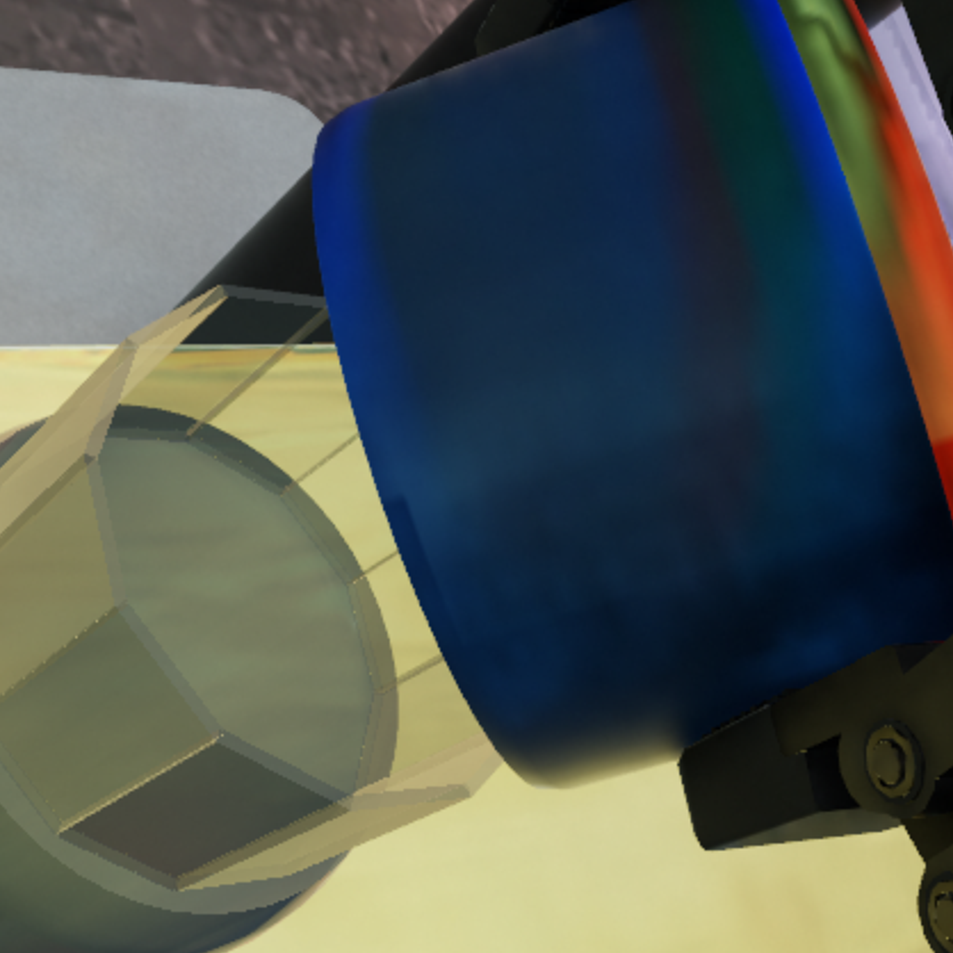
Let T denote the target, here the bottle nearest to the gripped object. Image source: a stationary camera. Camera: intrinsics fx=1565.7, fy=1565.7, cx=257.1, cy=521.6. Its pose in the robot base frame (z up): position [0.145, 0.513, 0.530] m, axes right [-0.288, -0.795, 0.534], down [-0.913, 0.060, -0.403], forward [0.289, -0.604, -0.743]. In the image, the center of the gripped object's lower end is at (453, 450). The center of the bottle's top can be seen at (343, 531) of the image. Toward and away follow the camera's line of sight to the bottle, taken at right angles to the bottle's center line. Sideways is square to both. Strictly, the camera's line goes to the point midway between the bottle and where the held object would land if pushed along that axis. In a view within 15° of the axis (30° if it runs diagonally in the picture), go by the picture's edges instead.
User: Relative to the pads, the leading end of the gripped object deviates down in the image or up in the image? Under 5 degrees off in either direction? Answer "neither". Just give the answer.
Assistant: neither
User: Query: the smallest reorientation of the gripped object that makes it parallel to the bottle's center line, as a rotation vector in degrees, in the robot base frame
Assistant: [-33, 5, 0]
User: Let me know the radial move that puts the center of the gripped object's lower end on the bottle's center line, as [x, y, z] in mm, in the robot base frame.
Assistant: [-0.2, -0.3, 0.0]
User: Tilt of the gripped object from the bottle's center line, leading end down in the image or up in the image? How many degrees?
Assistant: up, 17 degrees
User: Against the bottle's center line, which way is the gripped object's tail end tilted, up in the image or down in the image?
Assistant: down
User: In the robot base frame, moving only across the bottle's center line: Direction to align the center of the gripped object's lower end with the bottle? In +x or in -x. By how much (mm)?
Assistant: -x, 0.2 mm
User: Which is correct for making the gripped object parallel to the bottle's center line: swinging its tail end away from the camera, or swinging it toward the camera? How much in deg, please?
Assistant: toward, 29 degrees
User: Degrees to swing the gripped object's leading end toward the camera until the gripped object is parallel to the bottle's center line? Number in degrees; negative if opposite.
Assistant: -29
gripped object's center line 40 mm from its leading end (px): (912, 301)
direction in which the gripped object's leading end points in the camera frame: [-0.90, 0.29, 0.32]
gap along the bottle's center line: 17.9 mm
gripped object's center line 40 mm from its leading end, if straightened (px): (805, 205)
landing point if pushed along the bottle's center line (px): (340, 529)
